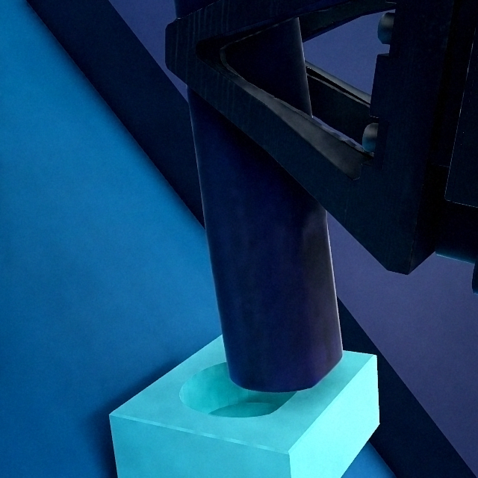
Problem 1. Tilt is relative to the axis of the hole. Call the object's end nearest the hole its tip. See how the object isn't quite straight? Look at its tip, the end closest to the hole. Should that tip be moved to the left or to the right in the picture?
Left
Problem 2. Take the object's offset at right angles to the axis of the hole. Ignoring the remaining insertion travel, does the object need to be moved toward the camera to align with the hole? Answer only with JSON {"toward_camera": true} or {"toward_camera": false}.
{"toward_camera": false}
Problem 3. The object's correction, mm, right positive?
-12.7 mm
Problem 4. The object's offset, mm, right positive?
12.7 mm
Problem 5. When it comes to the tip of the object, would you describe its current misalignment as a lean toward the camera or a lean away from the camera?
Toward
